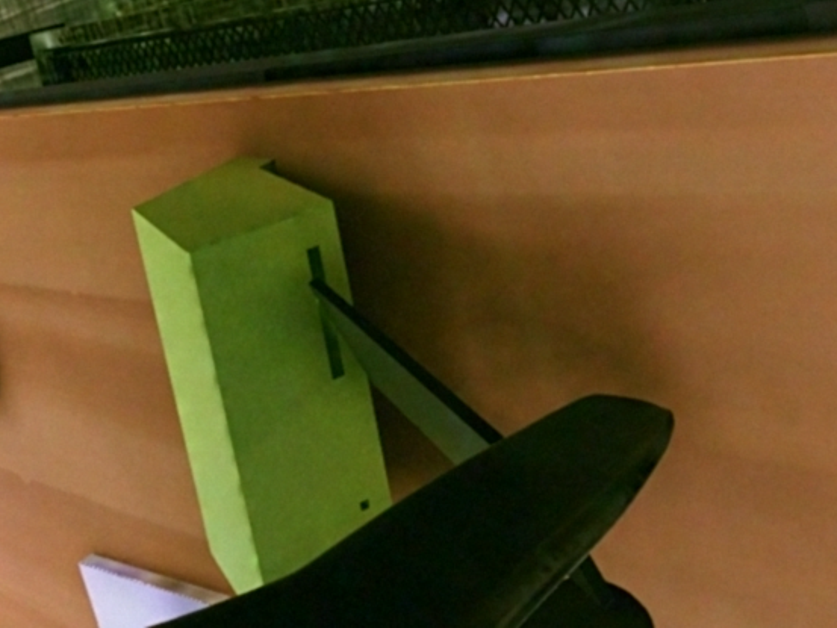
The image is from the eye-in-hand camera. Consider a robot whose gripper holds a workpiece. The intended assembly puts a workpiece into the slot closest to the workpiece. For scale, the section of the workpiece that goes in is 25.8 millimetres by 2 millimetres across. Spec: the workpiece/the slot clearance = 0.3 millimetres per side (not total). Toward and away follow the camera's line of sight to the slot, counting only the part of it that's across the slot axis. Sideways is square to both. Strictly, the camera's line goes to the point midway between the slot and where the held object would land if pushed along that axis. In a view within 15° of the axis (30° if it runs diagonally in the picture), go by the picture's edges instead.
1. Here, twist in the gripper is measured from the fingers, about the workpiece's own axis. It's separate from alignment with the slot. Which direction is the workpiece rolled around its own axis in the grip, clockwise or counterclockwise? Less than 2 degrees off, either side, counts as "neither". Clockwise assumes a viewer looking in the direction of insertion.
Counterclockwise
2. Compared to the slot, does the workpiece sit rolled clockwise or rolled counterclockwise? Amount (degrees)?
21 degrees counterclockwise
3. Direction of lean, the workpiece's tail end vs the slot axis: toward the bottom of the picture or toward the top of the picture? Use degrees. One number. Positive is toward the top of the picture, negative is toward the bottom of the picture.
-4
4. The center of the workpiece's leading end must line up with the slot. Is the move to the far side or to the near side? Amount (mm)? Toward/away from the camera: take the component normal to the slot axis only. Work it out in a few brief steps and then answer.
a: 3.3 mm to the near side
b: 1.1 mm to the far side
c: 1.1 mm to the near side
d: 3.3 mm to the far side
Leading end at (342, 327), slot at (325, 313)
Gap along the axis ≈ 2.2 mm
Pushed straight in, it lands at (336, 323)
Its miss has a component of 14.9 px to the far side
Scale that way ≈ 4.53 px/mm
Offset = 14.9 / 4.53 = 3.3 mm
Final answer: a
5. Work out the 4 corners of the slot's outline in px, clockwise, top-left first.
(306, 249), (318, 245), (344, 375), (332, 380)
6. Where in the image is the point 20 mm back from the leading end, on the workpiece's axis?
(392, 374)
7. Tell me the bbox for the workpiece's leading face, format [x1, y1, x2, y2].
[304, 273, 377, 379]
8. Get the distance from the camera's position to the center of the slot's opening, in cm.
18.5 cm
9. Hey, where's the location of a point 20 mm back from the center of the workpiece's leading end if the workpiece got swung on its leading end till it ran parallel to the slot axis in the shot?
(398, 366)
